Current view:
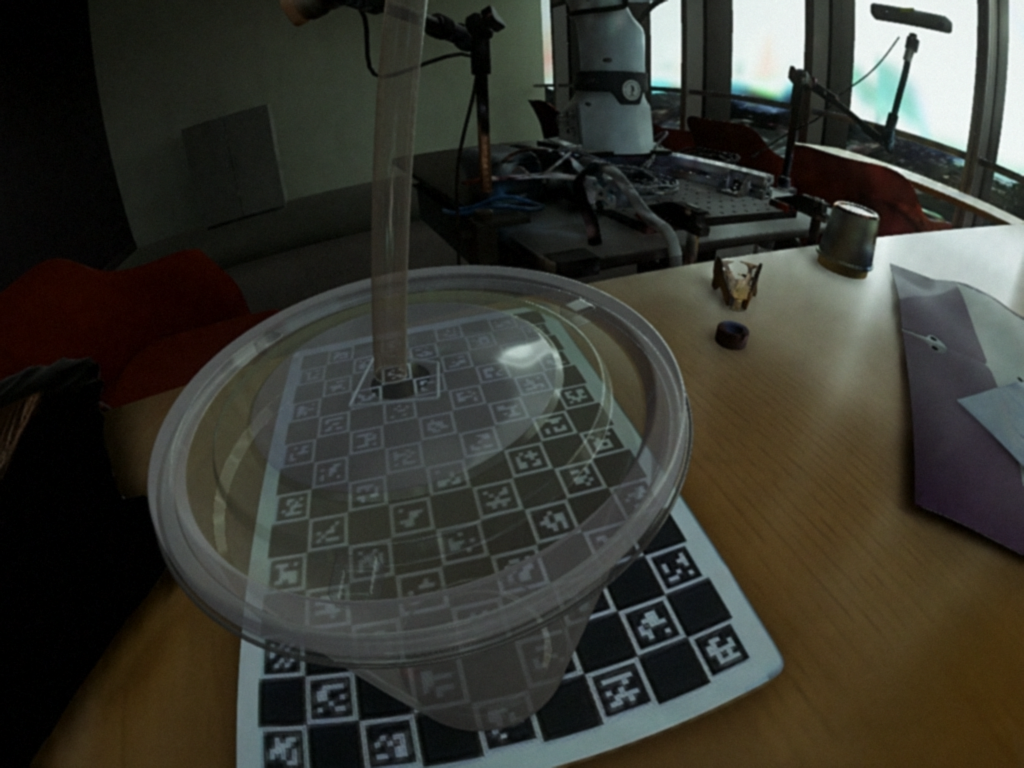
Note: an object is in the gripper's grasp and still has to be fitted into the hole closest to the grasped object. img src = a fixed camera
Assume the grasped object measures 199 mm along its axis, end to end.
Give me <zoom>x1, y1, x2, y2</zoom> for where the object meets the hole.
<zoom>270, 170, 550, 450</zoom>
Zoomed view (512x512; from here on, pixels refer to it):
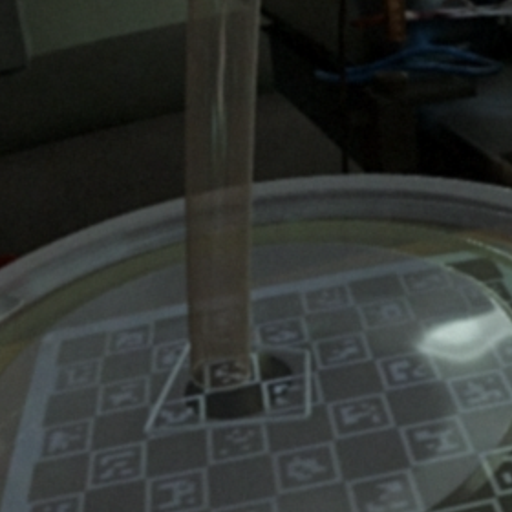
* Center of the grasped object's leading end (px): (220, 374)
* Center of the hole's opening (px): (221, 379)
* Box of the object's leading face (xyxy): [189, 357, 250, 391]
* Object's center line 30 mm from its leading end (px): (221, 68)
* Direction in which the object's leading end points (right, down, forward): [-0.12, 0.83, 0.55]
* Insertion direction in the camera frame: [0.05, 0.81, 0.59]
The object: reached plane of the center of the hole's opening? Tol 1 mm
Yes
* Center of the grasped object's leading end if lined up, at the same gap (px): (220, 373)
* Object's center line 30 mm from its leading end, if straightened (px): (159, 74)
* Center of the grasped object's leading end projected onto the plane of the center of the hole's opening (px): (221, 380)
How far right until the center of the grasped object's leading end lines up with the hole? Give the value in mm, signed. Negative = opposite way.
0
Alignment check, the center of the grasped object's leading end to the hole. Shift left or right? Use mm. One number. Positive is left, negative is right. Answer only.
0
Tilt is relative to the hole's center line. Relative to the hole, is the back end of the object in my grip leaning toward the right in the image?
Yes
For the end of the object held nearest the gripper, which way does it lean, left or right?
right
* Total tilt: 9.9 deg
